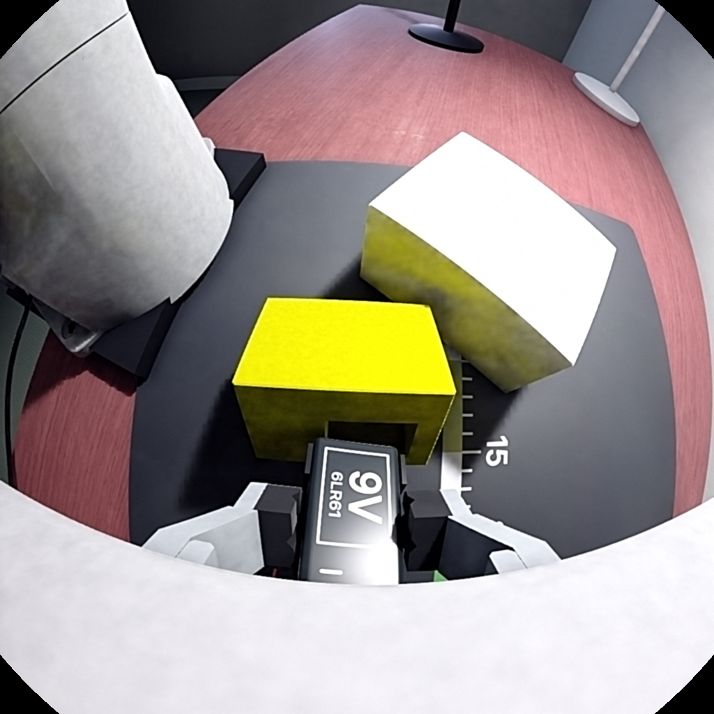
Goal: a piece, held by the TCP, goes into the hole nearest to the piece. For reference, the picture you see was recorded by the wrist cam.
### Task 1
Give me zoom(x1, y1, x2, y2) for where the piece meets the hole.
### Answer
zoom(210, 350, 450, 590)
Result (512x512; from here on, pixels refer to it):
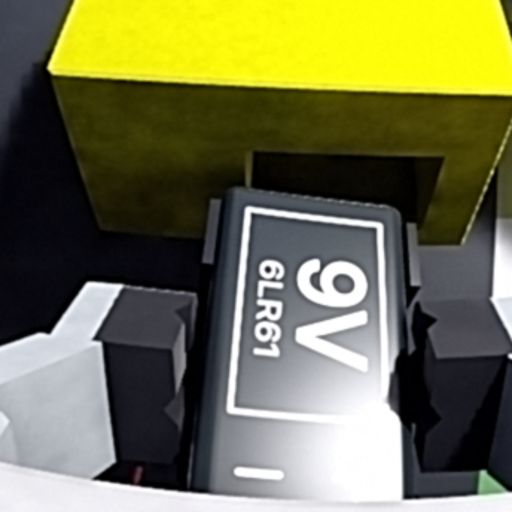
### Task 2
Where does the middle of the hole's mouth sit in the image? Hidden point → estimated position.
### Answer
x=340, y=194
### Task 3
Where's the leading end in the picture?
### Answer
x=303, y=222
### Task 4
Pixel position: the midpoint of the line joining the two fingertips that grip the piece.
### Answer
x=304, y=337
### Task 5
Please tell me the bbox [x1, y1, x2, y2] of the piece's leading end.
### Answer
[205, 178, 398, 259]
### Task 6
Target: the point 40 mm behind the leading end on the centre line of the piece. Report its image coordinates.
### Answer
x=293, y=483
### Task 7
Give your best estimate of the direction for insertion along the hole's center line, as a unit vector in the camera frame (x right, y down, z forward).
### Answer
[0.01, -0.65, 0.76]
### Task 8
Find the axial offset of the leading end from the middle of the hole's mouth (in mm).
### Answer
7.2 mm
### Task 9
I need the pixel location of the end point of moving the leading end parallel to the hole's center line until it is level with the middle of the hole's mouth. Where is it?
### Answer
x=304, y=184
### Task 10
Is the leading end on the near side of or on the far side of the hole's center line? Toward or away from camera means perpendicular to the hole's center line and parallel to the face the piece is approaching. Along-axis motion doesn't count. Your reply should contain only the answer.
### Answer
Near side
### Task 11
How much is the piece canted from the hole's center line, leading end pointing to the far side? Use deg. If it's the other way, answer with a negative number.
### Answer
0
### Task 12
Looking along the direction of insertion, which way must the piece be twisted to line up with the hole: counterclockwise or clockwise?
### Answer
counterclockwise
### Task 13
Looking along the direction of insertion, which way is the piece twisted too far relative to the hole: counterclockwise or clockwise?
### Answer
clockwise
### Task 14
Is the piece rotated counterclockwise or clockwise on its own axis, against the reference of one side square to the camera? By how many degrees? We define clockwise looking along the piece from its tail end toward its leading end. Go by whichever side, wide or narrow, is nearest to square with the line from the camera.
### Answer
Clockwise, 9 deg
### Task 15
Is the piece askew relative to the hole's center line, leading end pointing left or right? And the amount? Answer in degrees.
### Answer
Right, 1 deg
